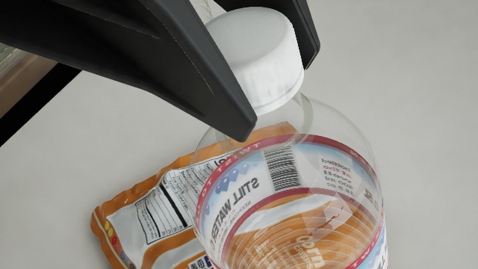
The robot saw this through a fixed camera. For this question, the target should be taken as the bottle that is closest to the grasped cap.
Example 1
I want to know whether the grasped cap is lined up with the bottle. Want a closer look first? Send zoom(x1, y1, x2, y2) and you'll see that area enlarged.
zoom(190, 0, 390, 200)
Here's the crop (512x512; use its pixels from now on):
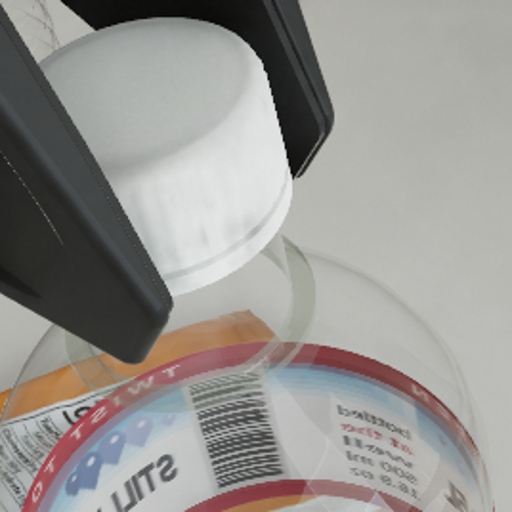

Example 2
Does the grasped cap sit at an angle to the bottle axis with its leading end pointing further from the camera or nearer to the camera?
Nearer

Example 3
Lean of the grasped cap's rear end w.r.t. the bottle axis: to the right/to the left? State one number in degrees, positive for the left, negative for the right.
+1

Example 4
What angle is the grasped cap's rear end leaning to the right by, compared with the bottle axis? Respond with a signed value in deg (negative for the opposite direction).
-1

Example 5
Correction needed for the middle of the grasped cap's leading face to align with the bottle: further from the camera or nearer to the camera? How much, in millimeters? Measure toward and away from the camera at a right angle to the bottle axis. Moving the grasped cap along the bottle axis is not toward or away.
0 mm

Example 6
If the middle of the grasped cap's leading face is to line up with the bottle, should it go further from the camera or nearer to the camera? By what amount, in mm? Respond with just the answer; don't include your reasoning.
0 mm
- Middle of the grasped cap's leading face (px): [160, 205]
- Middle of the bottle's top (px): [186, 303]
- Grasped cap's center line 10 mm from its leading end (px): [137, 132]
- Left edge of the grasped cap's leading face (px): [32, 245]
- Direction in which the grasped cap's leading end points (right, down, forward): [0.25, 0.68, 0.69]
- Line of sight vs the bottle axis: 45°
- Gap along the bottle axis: 16 mm
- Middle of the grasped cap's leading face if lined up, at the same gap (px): [156, 203]
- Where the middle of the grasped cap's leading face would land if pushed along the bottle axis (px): [190, 306]
